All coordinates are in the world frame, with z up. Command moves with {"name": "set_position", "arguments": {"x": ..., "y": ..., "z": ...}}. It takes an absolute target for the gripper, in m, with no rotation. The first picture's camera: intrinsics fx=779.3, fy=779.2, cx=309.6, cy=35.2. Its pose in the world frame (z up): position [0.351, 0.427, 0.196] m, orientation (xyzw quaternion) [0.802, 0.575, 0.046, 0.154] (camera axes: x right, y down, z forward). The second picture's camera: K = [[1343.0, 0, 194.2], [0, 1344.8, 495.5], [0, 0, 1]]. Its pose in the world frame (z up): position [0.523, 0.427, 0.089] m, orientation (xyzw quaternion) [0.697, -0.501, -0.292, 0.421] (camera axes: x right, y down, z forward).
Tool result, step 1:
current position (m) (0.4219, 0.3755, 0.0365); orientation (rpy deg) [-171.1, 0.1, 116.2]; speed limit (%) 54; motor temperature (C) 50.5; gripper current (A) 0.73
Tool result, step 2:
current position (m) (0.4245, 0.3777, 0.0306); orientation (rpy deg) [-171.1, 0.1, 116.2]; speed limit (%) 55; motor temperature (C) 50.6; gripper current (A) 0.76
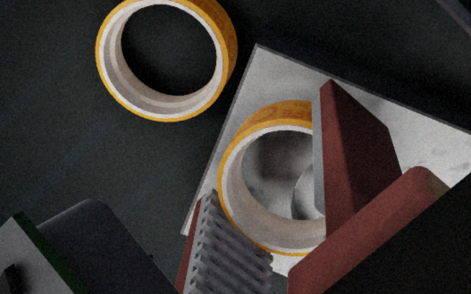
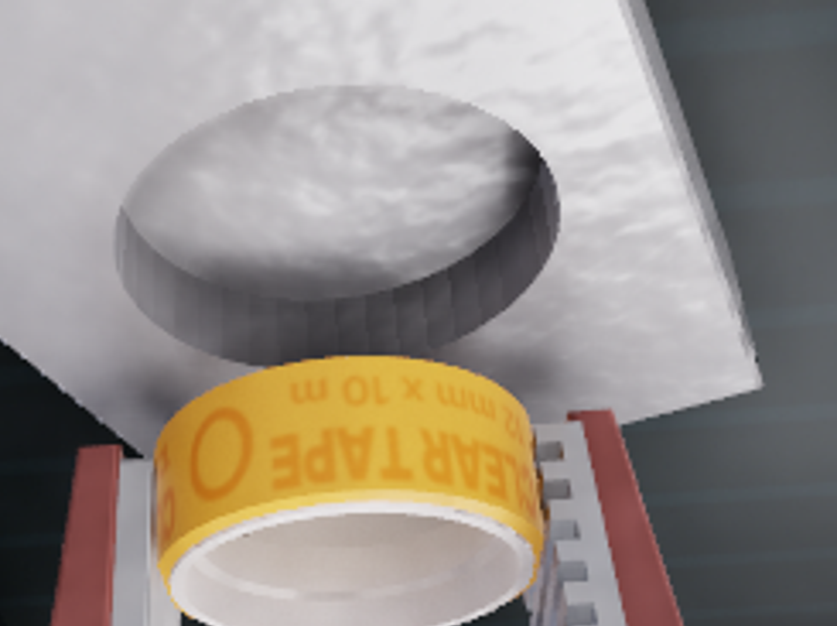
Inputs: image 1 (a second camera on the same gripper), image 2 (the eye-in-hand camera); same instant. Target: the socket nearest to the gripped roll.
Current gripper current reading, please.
0.76 A
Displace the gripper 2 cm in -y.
{"name": "set_position", "arguments": {"x": 0.4245, "y": 0.3577, "z": 0.0306}}
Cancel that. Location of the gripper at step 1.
(0.4219, 0.3755, 0.0365)
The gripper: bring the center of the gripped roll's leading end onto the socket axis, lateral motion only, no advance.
{"name": "set_position", "arguments": {"x": 0.4439, "y": 0.3867, "z": 0.0306}}
